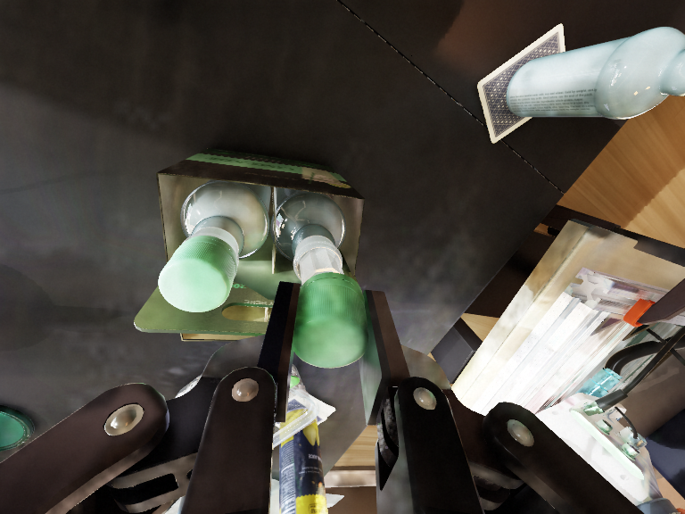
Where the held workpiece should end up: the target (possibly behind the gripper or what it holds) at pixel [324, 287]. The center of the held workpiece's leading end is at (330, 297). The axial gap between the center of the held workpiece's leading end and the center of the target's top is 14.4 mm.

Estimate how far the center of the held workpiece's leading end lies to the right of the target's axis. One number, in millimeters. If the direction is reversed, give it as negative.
1.4
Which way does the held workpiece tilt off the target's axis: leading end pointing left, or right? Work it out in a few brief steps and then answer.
Leading end at (330, 297)
20 mm back along its center line: (330, 339)
If it were straight, that would be at (341, 334)
The difference has a component of 11.8 px left
At about 3.11 px/mm, that's 11.8 / 3.11 = 3.8 mm
Its tail end leans asin(3.8 / 20) = 11° that way, so its leading end points right
Final answer: Right
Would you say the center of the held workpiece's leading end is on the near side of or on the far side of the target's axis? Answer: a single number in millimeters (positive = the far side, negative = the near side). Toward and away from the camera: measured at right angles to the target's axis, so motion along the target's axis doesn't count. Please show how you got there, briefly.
Leading end at (330, 297), target at (324, 287)
Gap along the axis ≈ 14.4 mm
Pushed straight on, it lands at (325, 277)
Its miss has a component of 8.7 px to the near side
Scale that way ≈ 1.87 px/mm
Offset = 8.7 / 1.87 = 4.7 mm
Final answer: -4.7
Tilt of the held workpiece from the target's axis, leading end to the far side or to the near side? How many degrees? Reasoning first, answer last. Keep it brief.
Leading end at (330, 297)
20 mm back along its center line: (330, 339)
If it were straight, that would be at (341, 334)
The difference has a component of 2.0 px to the far side
At about 2.22 px/mm, that's 2.0 / 2.22 = 0.9 mm
Its tail end leans asin(0.9 / 20) = 3° that way, so its leading end points to the near side
Final answer: Near side, 3 degrees
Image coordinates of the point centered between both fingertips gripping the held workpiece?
(329, 305)
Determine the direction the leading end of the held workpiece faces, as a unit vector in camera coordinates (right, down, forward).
[-0.03, -0.54, 0.84]
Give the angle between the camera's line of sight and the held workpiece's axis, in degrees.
42 degrees
